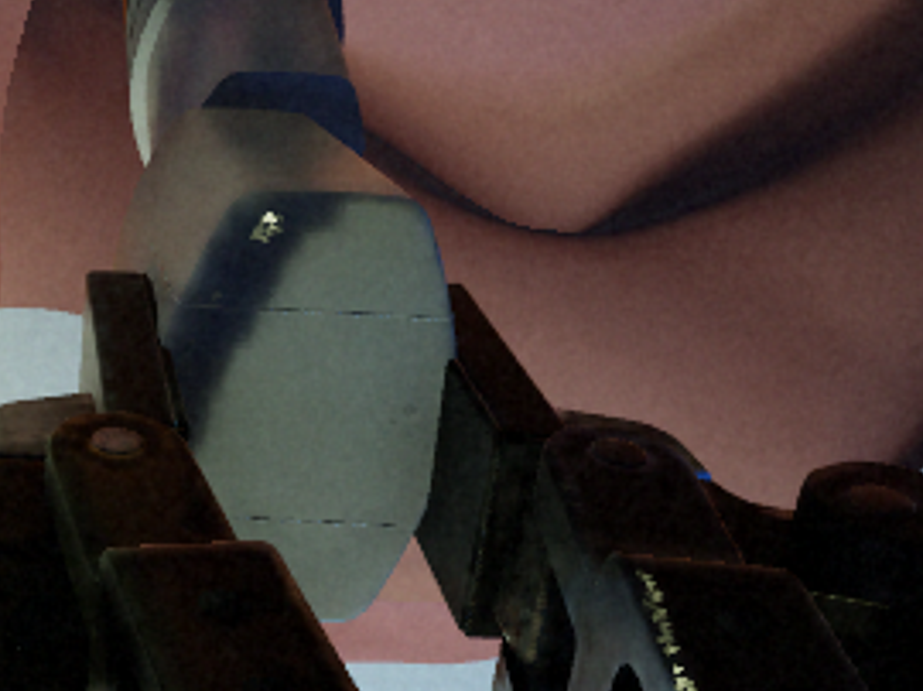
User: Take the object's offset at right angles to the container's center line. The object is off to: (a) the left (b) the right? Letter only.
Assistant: a

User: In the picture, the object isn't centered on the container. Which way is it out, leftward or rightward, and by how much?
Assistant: Leftward, 6 mm

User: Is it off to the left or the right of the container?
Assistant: left

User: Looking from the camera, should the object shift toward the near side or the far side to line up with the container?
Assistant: Near side

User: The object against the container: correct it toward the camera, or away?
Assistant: toward the camera

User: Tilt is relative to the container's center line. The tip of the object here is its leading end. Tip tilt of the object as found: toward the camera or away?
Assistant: As found, the tip is tilted 26° away from the camera.

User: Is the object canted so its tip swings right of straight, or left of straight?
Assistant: Left
